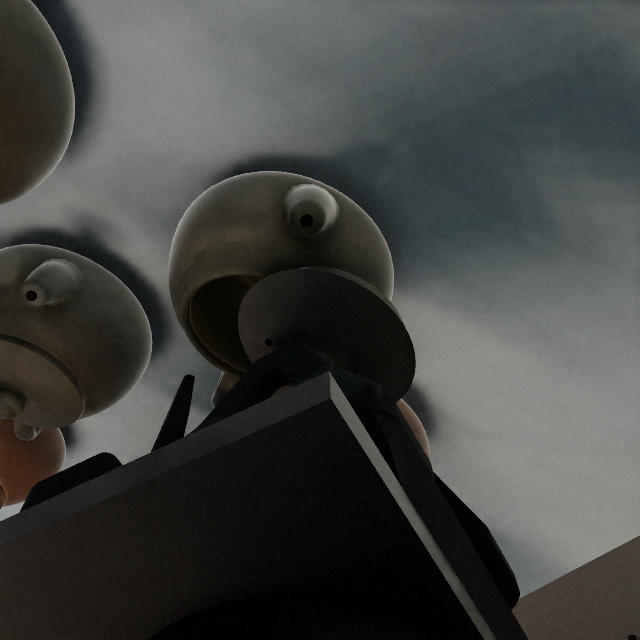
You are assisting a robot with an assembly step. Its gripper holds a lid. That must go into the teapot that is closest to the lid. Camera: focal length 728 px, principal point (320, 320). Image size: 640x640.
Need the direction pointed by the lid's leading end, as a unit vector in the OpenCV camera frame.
[0.34, -0.60, 0.72]
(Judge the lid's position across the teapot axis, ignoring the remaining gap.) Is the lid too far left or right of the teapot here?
right
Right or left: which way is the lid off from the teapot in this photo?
It's off to the right.
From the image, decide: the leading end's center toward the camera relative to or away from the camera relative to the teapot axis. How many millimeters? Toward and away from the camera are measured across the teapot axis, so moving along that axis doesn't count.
toward, 18.7 mm
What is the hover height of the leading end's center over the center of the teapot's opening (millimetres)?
5.9 mm
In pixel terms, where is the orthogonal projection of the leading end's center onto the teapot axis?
(253, 346)
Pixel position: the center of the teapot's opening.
(258, 333)
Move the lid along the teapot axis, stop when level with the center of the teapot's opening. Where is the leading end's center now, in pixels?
(337, 315)
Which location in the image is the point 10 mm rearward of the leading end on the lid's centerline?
(321, 351)
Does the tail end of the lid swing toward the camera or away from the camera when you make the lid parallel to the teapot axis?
away
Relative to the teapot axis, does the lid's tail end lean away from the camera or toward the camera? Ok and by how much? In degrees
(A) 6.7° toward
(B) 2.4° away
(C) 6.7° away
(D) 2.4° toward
D
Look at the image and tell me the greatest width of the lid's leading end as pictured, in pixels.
154 px
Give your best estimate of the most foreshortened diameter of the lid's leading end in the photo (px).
111 px
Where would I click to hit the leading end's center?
(333, 329)
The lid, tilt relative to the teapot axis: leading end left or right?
right
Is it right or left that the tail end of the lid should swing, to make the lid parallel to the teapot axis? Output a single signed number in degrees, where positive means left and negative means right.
-8.1
